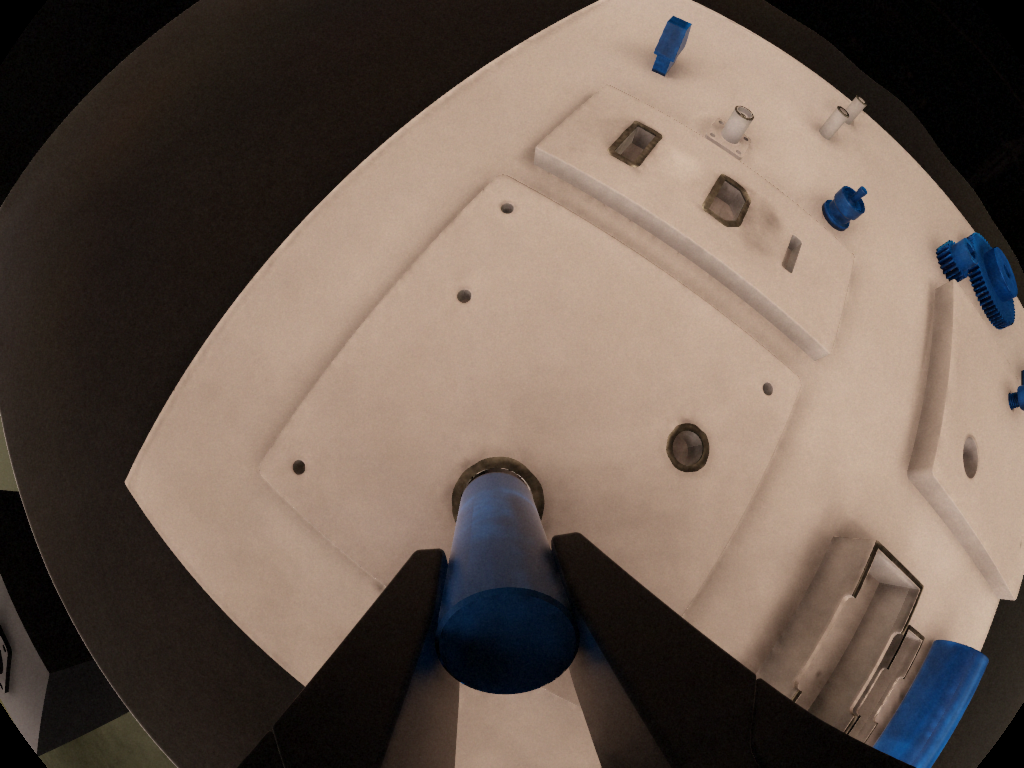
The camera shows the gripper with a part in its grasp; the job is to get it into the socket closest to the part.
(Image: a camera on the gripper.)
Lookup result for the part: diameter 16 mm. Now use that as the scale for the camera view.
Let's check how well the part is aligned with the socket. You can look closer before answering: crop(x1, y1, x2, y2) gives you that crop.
crop(380, 380, 670, 670)
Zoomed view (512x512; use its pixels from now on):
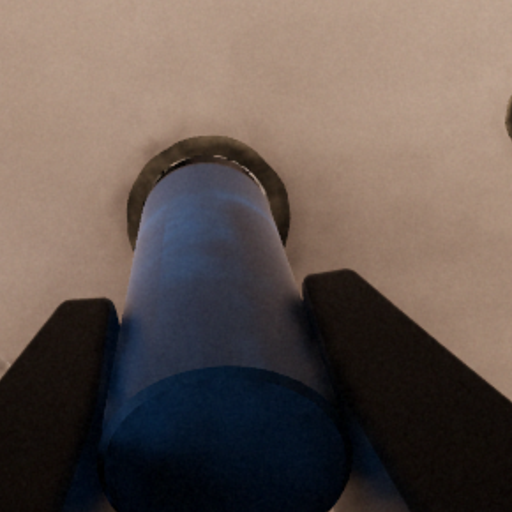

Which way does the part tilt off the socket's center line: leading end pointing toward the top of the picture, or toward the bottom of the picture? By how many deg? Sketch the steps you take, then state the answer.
Leading end at [206, 223]
30 mm back along its center line: [215, 337]
If it were straight, that would be at [203, 248]
The difference has a component of 91.7 px toward the bottom of the picture
At about 11.54 px/mm, that's 91.7 / 11.54 = 7.9 mm
Its rear end leans asin(7.9 / 30) = 15° that way, so its leading end points toward the top of the picture
Answer: 15° up

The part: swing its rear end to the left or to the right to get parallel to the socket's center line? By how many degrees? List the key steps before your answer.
Leading end at [206, 223]
30 mm back along its center line: [215, 337]
If it were straight, that would be at [203, 248]
The difference has a component of 11.2 px to the right
At about 12.01 px/mm, that's 11.2 / 12.01 = 0.9 mm
Its rear end leans asin(0.9 / 30) = 2° that way, so its leading end points to the left
Answer: 2° left
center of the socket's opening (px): [206, 219]
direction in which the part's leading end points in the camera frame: [-0.06, -0.04, 1.00]

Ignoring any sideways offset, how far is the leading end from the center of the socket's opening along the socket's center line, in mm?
Hard to tell from nearly end-on: probably 0 to 9 mm. A look from the side would help.
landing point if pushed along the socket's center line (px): [206, 220]
